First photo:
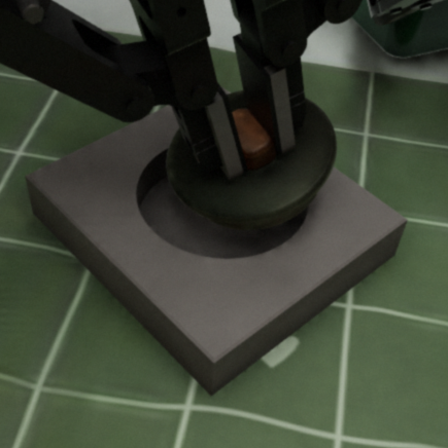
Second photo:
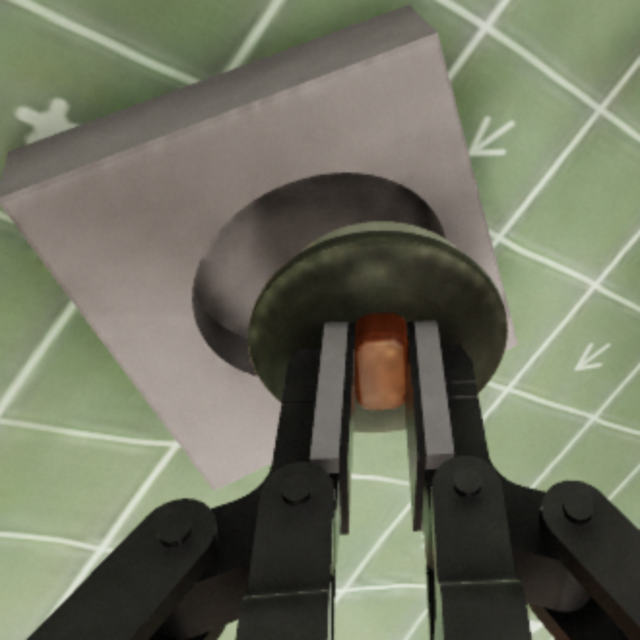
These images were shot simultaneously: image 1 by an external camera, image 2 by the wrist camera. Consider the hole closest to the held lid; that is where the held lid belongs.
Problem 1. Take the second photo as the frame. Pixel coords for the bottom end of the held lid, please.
[380, 303]
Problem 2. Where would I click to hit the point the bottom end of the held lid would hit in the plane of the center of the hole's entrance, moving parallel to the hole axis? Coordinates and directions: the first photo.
[253, 190]
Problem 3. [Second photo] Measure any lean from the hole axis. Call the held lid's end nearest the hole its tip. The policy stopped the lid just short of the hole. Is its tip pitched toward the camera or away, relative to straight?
Its tip is pitched away from the camera.
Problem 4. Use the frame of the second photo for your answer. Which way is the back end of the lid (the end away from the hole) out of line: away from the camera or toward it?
Toward it
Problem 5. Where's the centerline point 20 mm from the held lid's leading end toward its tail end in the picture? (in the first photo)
[246, 136]
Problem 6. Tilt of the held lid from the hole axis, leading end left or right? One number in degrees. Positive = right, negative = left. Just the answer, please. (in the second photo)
15
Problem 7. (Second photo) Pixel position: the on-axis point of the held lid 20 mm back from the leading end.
[380, 363]
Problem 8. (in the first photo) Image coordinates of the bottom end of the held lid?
[255, 174]
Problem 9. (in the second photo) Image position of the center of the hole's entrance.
[328, 284]
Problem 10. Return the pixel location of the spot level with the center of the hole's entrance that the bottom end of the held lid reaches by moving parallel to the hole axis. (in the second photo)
[372, 284]
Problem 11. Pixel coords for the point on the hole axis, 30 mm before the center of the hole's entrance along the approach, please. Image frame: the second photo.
[359, 370]
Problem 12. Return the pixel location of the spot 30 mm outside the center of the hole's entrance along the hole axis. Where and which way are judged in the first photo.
[228, 128]
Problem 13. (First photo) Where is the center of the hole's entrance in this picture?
[223, 192]
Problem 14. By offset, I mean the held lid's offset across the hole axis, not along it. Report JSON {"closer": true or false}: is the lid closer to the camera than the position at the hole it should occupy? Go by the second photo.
{"closer": false}
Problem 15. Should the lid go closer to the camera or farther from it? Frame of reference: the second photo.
Closer
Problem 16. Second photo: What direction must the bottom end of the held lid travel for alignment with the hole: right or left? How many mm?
Left, 9.8 mm
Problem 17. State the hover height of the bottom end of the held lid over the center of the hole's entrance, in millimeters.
7.6 mm
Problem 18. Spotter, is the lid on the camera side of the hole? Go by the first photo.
No
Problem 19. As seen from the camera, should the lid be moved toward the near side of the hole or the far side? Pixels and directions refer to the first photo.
near
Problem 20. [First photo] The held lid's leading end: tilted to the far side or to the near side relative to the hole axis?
Far side
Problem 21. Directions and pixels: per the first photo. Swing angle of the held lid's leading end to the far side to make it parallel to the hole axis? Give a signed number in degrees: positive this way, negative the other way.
-8
